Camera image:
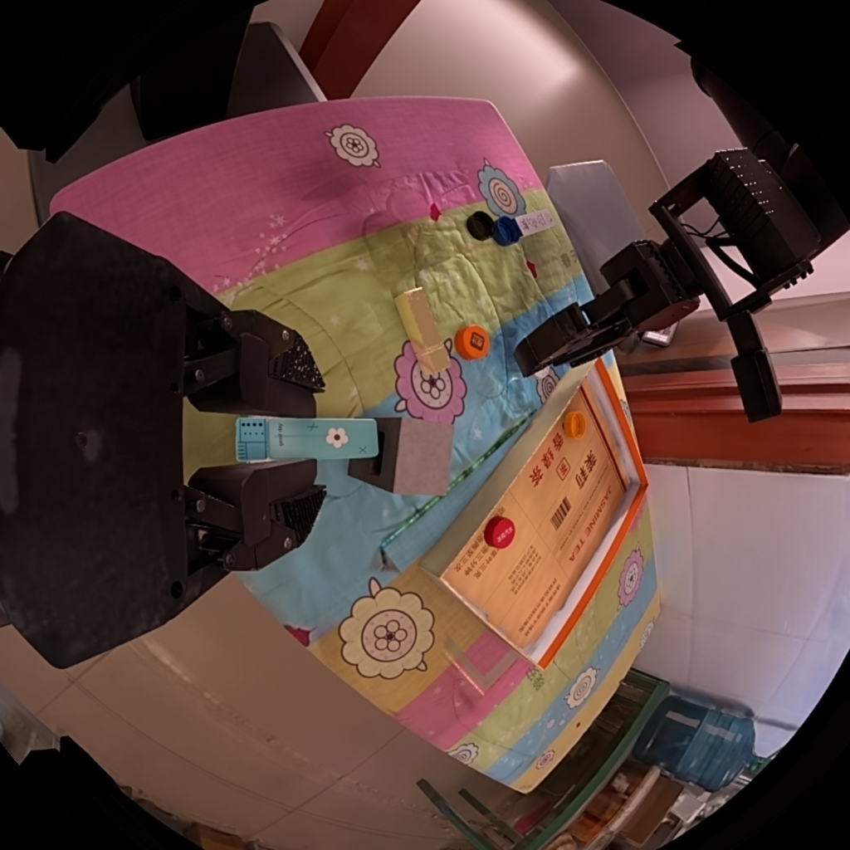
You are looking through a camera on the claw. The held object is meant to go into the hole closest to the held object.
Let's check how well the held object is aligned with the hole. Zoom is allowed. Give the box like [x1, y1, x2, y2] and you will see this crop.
[290, 320, 480, 510]
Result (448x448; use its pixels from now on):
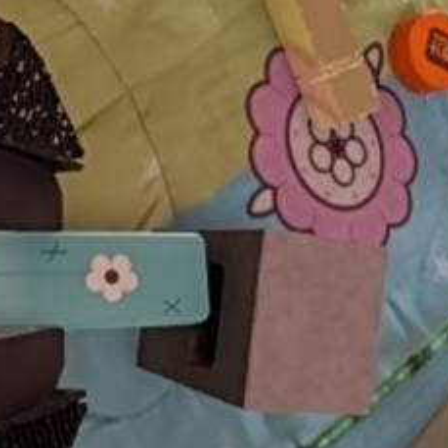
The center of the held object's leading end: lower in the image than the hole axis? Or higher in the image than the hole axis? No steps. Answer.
higher
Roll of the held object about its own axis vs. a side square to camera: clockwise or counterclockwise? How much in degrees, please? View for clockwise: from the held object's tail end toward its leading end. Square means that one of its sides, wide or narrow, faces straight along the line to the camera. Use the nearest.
7 degrees counterclockwise
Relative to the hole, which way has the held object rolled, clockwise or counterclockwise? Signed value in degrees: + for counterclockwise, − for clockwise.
+10
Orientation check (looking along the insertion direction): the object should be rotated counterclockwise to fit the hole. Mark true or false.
False
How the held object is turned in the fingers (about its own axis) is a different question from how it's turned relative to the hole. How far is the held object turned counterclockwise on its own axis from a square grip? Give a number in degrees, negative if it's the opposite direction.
+8
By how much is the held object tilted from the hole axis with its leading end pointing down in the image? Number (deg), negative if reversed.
-7
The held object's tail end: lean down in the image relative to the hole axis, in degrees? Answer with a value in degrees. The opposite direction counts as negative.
+7
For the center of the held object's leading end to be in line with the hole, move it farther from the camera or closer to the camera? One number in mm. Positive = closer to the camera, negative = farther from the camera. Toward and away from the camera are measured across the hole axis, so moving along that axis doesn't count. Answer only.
-2.6
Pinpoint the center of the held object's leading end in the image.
(201, 278)
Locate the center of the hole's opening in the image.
(205, 315)
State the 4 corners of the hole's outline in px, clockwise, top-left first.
(198, 261), (225, 263), (213, 372), (187, 363)
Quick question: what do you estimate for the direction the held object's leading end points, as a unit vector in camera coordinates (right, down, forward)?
[0.85, 0.00, 0.53]
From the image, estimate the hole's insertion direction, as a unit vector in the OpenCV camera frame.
[0.84, 0.13, 0.53]
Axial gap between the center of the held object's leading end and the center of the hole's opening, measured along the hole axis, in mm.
3.5 mm
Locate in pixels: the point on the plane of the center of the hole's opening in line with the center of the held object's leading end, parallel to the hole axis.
(213, 280)
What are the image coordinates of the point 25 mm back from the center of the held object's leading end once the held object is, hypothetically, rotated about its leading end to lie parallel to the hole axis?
(109, 267)
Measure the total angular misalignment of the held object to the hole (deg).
7
